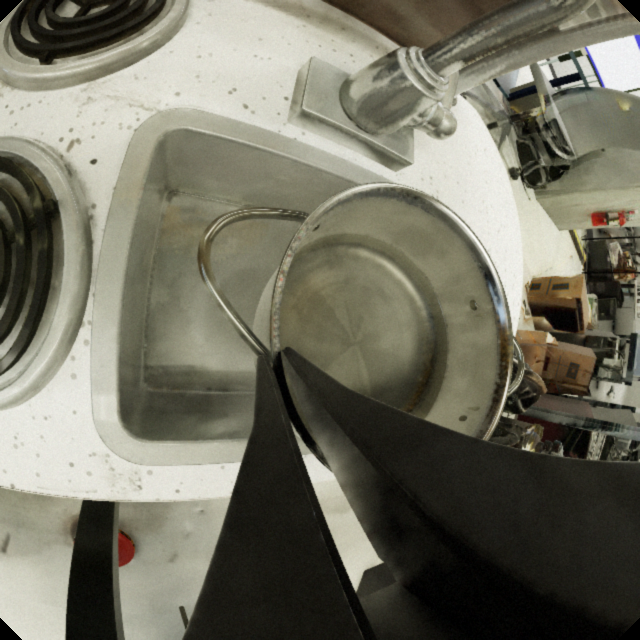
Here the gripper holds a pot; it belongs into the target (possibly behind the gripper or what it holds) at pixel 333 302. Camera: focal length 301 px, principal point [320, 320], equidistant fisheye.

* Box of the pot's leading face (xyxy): [262, 255, 422, 436]
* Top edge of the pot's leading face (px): [355, 256]
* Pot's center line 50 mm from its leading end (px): [414, 335]
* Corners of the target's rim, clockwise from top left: [162, 124], [451, 227], [433, 413], [120, 440]
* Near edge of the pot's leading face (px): [262, 339]
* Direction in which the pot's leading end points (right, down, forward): [-0.41, 0.15, 0.90]
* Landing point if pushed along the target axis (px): [341, 341]
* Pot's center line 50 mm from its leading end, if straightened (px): [423, 358]
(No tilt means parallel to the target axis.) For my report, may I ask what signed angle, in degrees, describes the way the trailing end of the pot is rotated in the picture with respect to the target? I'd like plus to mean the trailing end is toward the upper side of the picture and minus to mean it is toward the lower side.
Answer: +11.0°
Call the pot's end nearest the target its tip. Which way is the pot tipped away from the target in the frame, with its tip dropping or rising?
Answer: dropping
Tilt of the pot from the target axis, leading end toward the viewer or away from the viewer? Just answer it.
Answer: Away
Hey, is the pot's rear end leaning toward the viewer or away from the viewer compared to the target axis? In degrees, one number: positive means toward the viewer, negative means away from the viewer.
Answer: +7.8
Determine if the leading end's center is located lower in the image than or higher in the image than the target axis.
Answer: Lower
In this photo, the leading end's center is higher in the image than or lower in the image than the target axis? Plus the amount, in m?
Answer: Lower, 0.0223 m
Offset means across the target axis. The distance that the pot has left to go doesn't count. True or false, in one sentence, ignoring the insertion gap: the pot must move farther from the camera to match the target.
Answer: False, it must not move farther from the camera.
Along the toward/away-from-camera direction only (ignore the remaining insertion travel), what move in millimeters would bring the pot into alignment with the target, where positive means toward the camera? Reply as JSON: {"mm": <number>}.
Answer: {"mm": 8.6}
